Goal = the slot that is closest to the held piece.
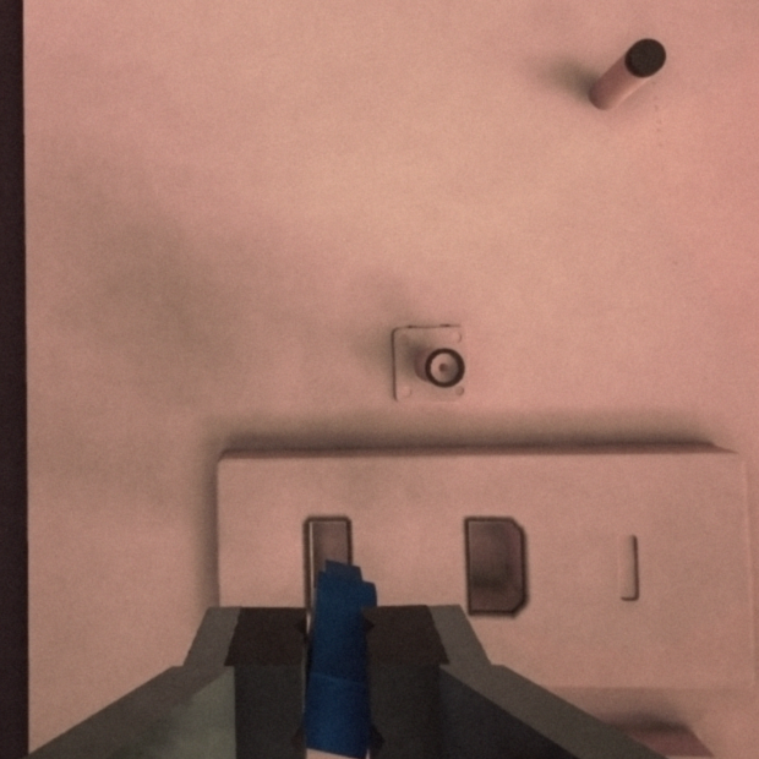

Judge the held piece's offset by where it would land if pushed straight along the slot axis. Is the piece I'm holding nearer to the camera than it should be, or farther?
It's nearer than it should be.
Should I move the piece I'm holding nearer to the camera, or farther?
I should move it farther.
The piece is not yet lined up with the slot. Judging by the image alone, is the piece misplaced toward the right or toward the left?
Toward the right
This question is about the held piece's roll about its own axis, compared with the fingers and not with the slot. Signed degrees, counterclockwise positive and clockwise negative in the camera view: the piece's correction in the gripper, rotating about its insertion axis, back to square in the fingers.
11.1°
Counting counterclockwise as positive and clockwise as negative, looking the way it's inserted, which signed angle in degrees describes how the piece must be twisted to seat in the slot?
11.2°
